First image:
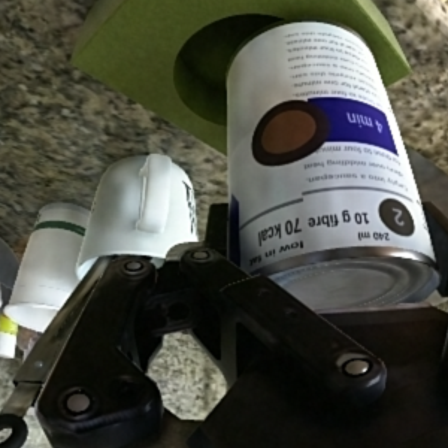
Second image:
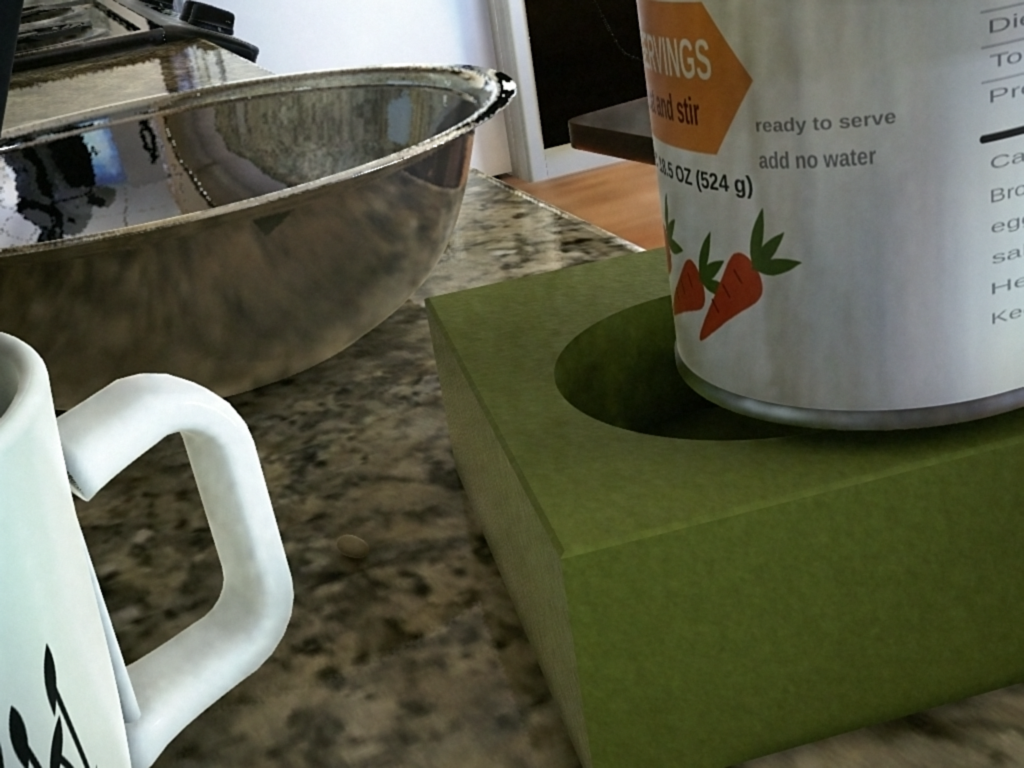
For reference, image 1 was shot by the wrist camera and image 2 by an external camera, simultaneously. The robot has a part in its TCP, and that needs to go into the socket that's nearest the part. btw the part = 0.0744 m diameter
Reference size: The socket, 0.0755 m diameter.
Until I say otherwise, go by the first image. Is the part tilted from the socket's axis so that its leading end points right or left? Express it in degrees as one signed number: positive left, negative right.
-1.0
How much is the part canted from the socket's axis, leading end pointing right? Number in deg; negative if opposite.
1.0
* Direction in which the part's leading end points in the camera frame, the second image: [0.16, 0.91, 0.39]
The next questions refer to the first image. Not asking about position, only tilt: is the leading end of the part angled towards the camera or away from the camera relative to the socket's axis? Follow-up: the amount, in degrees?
Away, 0.3°
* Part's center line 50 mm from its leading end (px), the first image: (315, 159)
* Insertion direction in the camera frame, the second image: [0.15, 0.91, 0.40]
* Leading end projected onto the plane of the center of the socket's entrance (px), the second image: (880, 357)
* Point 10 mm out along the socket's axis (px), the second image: (743, 302)
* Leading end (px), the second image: (879, 339)
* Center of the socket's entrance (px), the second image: (746, 350)
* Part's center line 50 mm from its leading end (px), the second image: (866, 64)
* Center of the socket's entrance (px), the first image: (249, 77)
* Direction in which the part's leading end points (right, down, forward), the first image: [-0.02, -0.84, 0.55]
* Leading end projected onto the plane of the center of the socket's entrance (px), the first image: (300, 75)
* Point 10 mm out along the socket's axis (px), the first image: (251, 91)
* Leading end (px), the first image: (301, 79)
